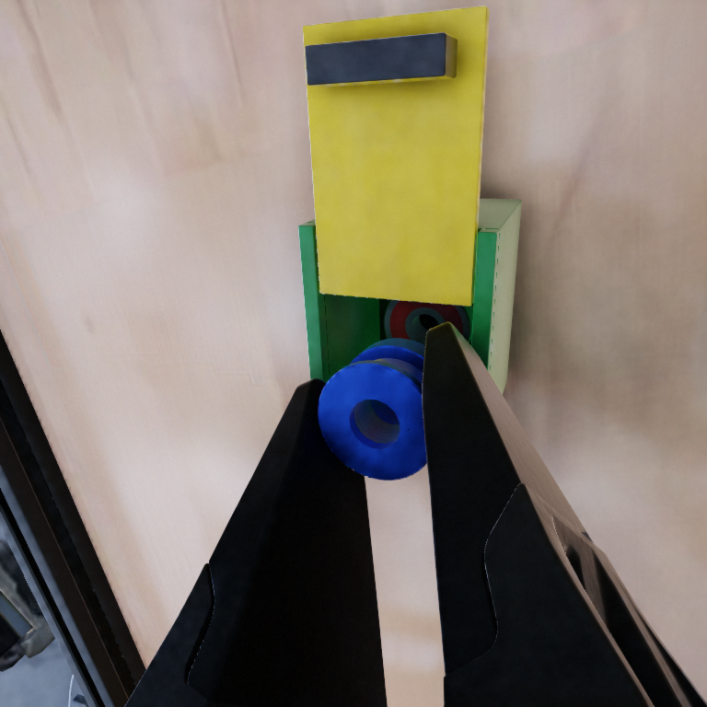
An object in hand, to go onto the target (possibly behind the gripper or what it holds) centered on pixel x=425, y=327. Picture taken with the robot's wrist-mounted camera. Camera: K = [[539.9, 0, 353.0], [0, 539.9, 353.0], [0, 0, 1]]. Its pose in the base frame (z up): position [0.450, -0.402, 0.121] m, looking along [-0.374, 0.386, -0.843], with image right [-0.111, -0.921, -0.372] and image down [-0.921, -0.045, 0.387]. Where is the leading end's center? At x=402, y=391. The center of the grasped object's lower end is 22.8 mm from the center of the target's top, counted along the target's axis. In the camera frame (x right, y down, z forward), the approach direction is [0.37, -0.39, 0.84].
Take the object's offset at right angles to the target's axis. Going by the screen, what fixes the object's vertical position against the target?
Bring it higher
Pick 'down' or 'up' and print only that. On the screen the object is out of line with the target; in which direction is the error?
down
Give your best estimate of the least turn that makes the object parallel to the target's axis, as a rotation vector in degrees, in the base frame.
[1, -5, 0]
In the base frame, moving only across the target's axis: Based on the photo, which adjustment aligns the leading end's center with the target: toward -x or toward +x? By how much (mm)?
4 mm +x
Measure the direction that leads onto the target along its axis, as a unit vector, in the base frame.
[0.00, 0.00, -1.00]
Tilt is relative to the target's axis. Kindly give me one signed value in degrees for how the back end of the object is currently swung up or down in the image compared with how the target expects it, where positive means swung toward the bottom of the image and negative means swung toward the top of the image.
-4.6°
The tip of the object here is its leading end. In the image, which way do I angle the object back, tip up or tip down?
Tip up
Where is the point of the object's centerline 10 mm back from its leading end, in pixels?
x=383, y=414
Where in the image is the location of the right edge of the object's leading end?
x=458, y=402
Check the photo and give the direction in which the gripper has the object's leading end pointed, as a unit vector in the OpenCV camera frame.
[0.39, -0.31, 0.87]
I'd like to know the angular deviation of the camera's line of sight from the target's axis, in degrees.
25.5
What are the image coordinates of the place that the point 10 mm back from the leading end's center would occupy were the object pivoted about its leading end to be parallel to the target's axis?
x=384, y=418
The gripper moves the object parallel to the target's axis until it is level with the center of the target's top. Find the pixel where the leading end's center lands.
x=434, y=343
